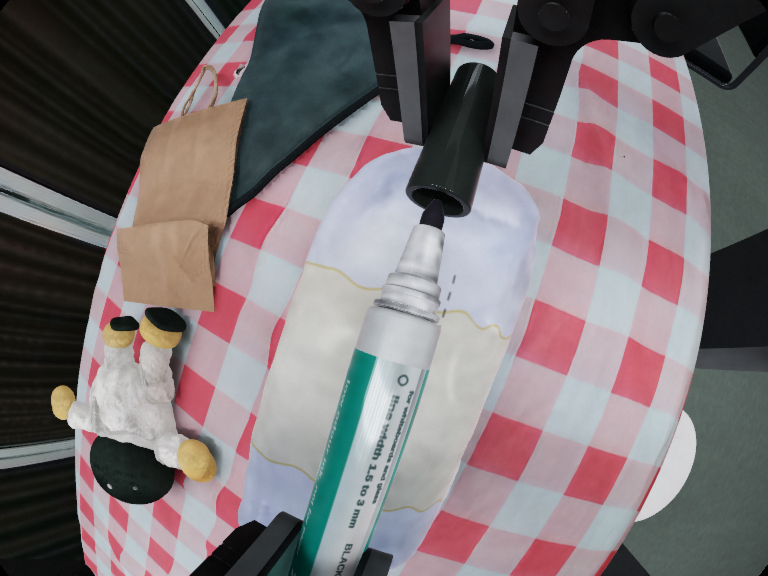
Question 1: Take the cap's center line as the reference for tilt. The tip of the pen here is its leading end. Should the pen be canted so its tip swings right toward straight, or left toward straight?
Right

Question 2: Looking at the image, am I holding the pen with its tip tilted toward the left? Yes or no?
Yes

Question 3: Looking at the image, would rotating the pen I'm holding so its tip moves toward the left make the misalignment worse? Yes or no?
Yes

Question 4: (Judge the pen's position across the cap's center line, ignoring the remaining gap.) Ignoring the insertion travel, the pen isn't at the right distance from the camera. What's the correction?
Move it farther from the camera.

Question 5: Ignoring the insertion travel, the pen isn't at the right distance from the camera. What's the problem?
It's too close to the camera.

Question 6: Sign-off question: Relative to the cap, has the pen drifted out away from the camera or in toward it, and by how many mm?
In toward the camera, 5 mm

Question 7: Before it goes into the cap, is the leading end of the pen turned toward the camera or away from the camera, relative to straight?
away
